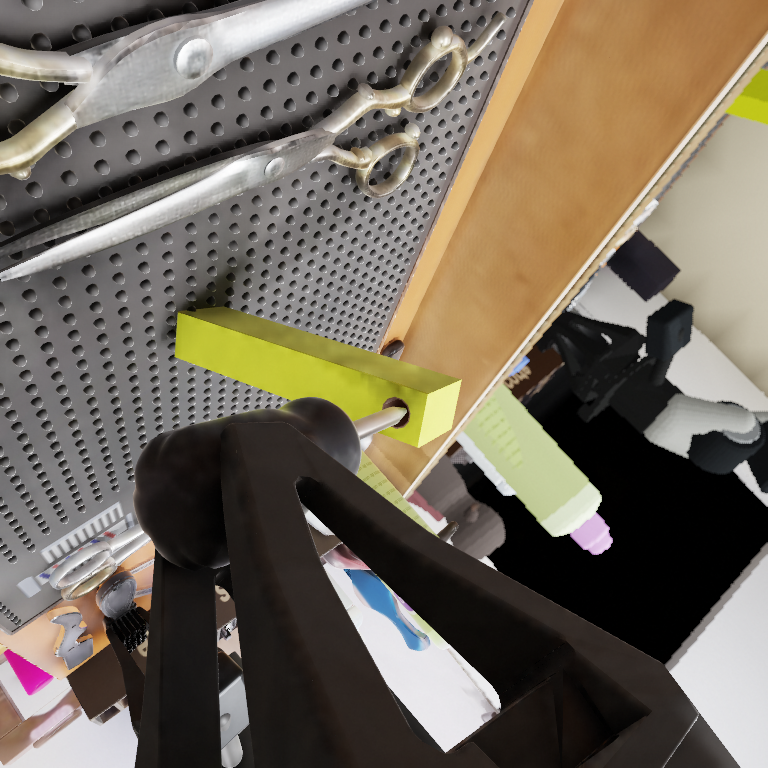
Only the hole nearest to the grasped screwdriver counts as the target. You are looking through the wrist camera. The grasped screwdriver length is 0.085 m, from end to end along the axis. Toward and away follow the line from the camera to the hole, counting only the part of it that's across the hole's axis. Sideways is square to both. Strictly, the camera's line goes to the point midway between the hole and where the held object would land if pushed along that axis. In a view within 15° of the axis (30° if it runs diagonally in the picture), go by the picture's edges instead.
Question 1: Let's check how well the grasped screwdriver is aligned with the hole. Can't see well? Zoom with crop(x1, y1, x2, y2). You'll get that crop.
crop(320, 320, 460, 460)
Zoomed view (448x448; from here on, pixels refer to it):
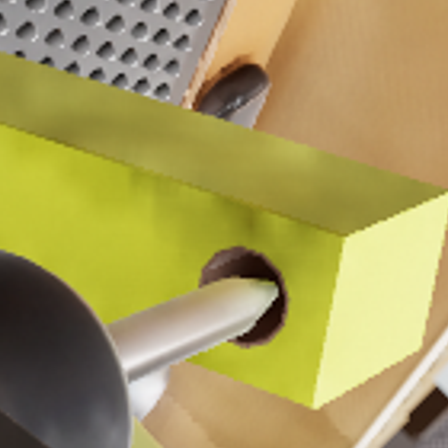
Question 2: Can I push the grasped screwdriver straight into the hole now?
Not yet. Move the grasped screwdriver 4.1 mm to the far side. Then slide it straight in.
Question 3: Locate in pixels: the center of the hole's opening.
[242, 297]
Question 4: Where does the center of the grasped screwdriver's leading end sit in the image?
[272, 289]
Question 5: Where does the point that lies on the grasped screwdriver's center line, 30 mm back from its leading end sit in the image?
[83, 368]
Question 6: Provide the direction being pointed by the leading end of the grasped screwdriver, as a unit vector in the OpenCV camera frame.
[0.49, -0.16, 0.86]
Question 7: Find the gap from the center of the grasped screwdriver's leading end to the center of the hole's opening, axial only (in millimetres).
1.7 mm
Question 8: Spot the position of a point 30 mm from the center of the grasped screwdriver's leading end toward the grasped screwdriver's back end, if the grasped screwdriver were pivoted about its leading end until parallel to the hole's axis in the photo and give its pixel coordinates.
[82, 375]
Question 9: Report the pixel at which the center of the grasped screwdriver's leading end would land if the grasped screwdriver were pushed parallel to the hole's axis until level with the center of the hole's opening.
[281, 285]
